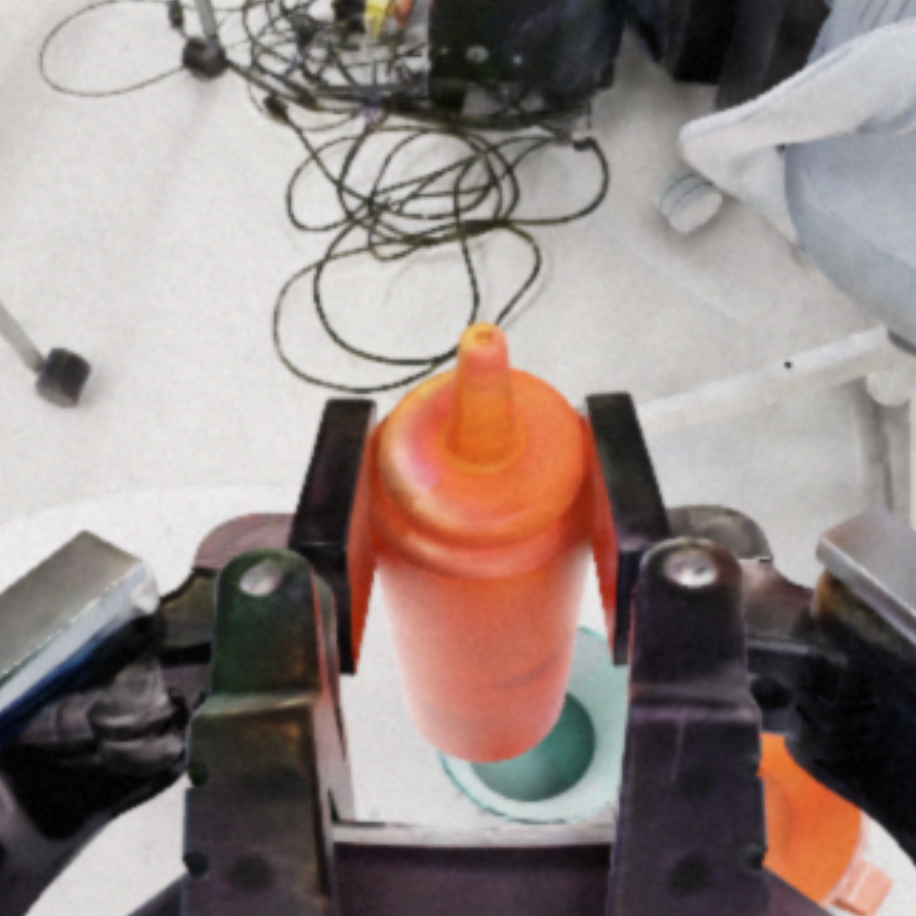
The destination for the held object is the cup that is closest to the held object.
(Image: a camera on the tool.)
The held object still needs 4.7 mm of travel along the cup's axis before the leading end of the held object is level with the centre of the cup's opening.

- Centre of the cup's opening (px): (545, 721)
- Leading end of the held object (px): (484, 689)
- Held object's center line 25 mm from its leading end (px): (486, 651)
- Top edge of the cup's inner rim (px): (543, 622)
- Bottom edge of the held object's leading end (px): (483, 764)
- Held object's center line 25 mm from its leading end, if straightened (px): (484, 672)
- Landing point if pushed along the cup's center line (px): (483, 692)
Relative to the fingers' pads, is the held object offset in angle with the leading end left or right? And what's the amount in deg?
3° left
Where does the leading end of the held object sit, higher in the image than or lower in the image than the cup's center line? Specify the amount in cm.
0.67 cm higher
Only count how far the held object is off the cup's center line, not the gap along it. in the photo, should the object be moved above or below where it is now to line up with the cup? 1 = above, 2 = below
2
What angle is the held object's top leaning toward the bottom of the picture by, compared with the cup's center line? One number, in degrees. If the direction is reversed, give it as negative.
-10
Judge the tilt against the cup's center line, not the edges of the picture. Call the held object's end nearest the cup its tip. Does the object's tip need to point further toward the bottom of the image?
No
